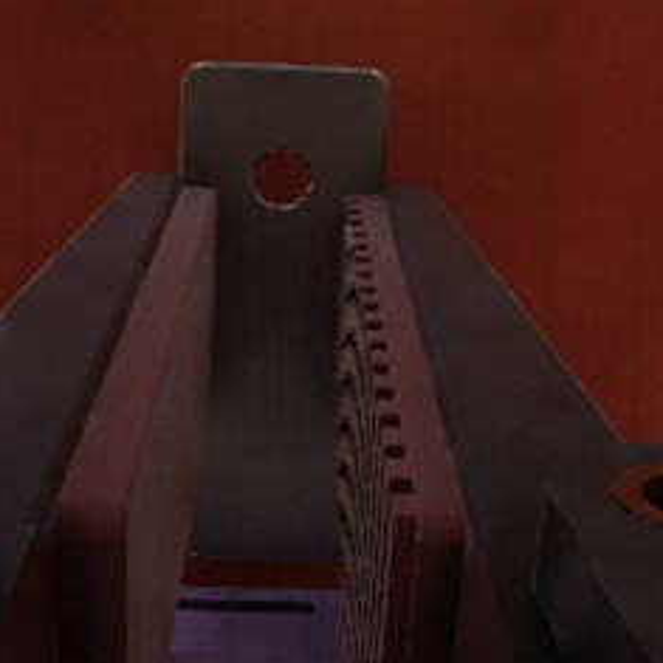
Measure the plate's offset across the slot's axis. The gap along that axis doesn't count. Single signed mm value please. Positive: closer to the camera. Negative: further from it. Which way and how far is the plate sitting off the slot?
-3

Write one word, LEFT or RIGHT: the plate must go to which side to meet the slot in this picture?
LEFT

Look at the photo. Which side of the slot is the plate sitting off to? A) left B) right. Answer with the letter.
B

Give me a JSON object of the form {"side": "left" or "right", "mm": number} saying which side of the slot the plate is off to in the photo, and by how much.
{"side": "right", "mm": 5}

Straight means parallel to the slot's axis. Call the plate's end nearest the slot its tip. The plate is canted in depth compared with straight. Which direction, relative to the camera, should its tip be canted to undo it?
Toward the camera

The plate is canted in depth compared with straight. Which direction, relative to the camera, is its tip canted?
Away from the camera
